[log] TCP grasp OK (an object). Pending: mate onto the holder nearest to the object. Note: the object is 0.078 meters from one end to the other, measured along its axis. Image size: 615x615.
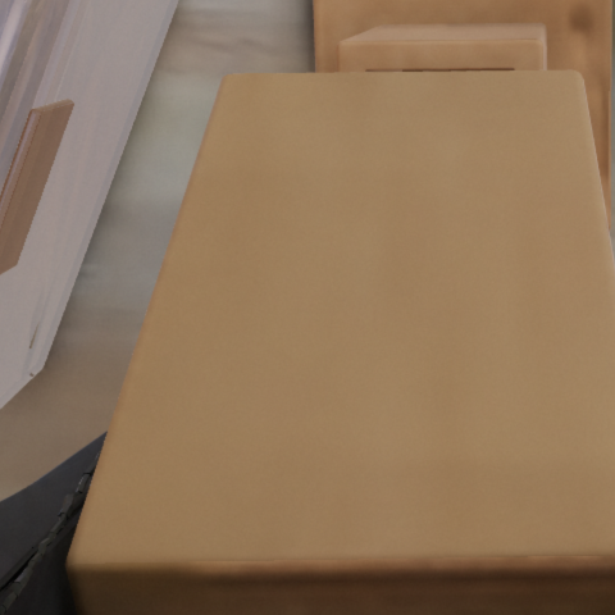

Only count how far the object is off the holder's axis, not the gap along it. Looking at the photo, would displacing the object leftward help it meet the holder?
No
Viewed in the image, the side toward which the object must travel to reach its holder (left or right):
Right
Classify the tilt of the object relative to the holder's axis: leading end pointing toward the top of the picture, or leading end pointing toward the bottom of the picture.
up
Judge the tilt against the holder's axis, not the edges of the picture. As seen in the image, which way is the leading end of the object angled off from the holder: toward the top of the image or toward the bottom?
top
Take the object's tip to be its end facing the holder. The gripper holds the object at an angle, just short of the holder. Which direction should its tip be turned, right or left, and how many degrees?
Right, 4 degrees
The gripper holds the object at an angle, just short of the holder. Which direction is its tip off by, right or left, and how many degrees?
Left, 4 degrees
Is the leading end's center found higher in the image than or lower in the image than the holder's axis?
lower
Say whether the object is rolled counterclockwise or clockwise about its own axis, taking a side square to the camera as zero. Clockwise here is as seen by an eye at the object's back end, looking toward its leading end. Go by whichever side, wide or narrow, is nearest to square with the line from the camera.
counterclockwise
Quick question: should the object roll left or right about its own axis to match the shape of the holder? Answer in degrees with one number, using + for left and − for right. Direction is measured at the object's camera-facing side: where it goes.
0
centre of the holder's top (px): [440, 141]
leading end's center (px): [409, 225]
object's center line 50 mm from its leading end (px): [395, 505]
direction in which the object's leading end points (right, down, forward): [-0.02, -0.54, 0.84]
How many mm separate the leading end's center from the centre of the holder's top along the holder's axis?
Hard to tell when looking along the axis: roughly 25 to 47 mm. A side view would help.
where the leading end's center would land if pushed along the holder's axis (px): [436, 174]
